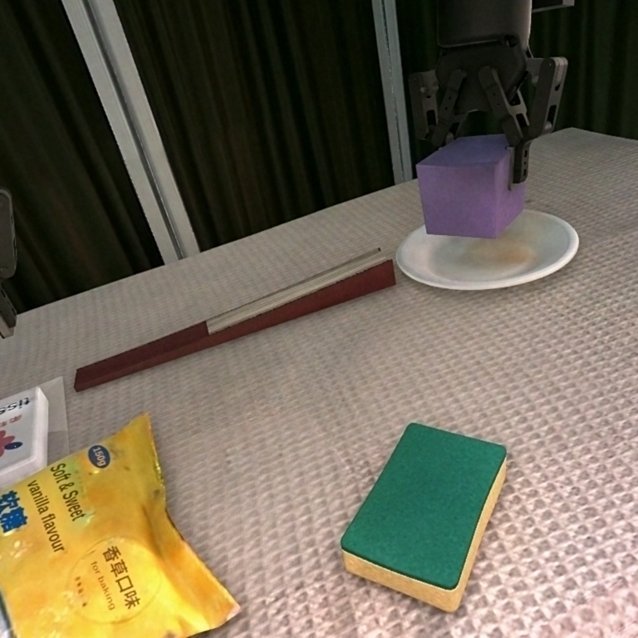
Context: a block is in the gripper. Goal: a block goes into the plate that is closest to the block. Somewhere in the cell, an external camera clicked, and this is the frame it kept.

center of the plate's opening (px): x=480, y=243
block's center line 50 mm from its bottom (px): x=471, y=172
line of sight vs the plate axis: 63 degrees
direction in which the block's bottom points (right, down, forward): [0.24, 0.79, 0.56]
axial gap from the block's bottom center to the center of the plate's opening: 29 mm
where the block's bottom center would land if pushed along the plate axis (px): x=477, y=248

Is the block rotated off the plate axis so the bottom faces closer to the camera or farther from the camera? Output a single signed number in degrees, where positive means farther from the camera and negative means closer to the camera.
2

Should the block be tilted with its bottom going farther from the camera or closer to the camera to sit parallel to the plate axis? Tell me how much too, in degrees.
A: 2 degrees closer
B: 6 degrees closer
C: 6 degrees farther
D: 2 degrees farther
A

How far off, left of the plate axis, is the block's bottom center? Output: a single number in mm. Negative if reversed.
3

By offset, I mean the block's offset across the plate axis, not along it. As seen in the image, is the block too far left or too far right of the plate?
Too far left

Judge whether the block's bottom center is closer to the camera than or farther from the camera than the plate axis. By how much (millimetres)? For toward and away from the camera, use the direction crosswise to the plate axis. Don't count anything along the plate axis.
closer, 10 mm

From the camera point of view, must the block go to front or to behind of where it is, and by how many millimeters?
To behind, 10 mm
